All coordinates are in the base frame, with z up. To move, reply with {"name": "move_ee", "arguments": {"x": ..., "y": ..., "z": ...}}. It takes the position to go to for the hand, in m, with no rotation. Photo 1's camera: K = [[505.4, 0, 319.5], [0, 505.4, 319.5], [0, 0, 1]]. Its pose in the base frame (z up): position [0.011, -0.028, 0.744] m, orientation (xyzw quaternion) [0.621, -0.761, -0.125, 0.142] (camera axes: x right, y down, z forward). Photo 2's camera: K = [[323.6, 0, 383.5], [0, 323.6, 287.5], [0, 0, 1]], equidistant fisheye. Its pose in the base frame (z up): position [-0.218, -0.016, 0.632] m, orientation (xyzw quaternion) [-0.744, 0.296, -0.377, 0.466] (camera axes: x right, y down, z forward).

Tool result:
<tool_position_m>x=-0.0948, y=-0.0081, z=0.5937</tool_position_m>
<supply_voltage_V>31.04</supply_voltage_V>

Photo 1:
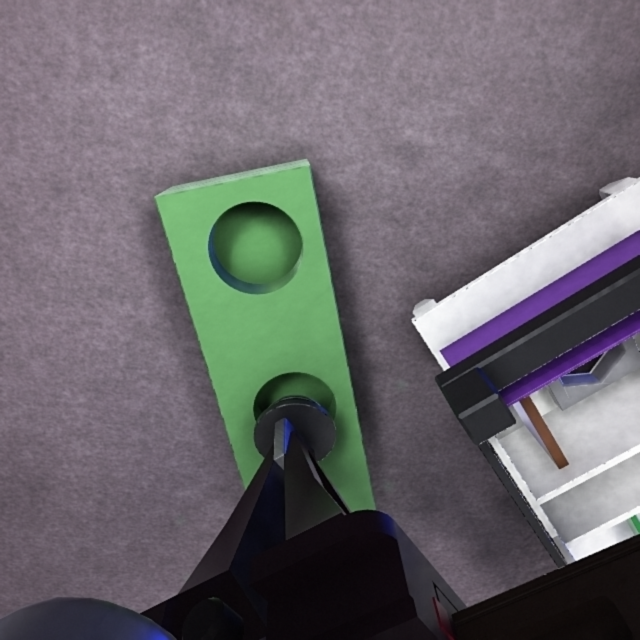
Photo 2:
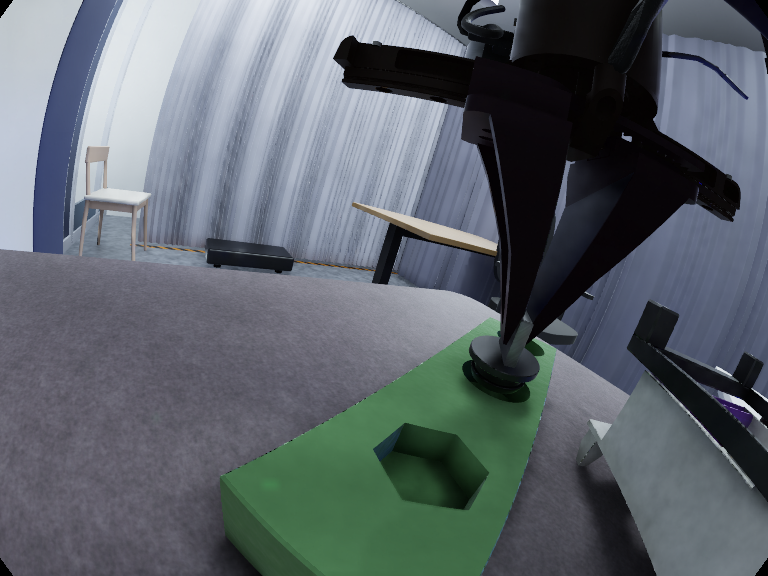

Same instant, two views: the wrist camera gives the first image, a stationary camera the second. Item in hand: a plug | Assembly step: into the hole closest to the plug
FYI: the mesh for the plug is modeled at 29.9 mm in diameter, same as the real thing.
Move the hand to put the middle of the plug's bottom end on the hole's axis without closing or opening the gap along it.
{"name": "move_ee", "arguments": {"x": -0.0923, "y": -0.0088, "z": 0.5937}}
